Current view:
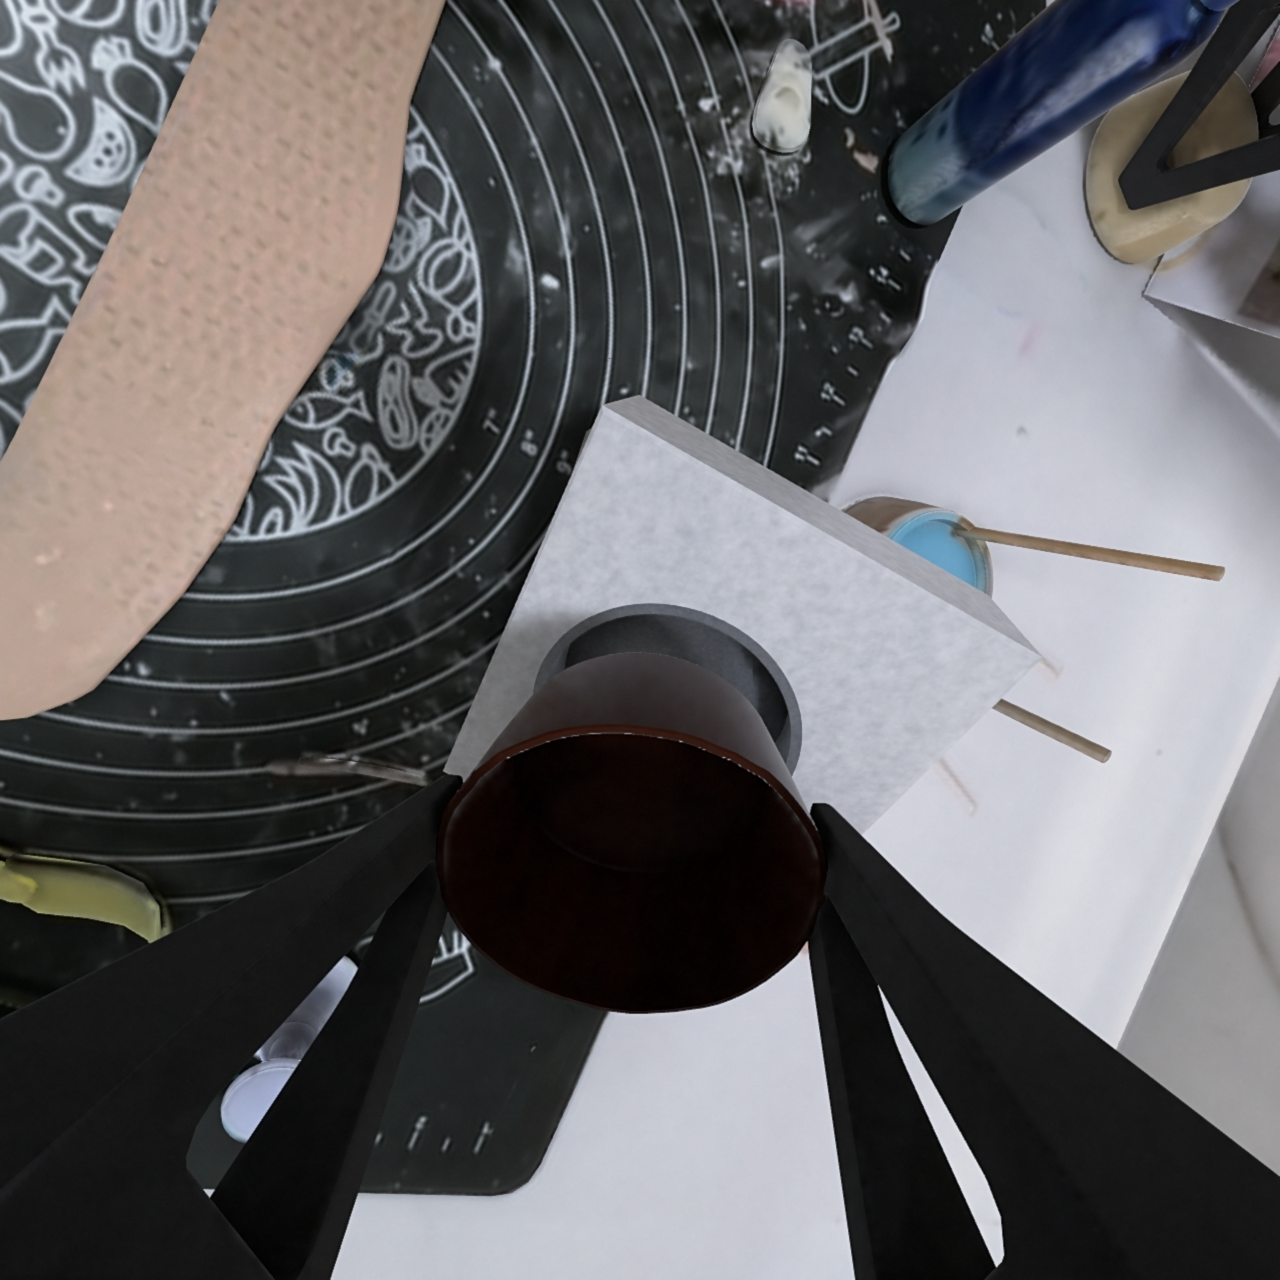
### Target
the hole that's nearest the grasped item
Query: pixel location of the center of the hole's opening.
(661, 730)
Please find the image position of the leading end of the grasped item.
(640, 767)
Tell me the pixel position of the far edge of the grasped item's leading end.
(611, 860)
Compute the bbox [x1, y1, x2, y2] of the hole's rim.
[542, 614, 790, 827]
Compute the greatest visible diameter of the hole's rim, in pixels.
253 px
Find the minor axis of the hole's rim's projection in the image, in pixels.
208 px
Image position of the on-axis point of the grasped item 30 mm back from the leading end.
(628, 880)
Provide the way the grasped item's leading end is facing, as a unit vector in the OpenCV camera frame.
[0.07, -0.43, 0.90]
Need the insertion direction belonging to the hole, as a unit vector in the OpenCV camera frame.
[0.21, -0.42, 0.88]
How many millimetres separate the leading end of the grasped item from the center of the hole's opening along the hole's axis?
20 mm
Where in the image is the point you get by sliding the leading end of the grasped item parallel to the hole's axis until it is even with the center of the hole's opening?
(657, 716)
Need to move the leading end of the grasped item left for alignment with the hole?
no
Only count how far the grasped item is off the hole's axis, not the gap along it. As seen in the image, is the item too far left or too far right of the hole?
Too far left
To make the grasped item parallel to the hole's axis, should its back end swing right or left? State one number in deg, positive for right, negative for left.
-7.8
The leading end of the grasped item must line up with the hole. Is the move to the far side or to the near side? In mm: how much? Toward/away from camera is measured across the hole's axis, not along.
far side, 4 mm
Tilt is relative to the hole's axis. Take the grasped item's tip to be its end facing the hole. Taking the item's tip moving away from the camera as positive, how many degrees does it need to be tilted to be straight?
-2.2°
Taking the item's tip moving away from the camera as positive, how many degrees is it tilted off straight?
2.2°
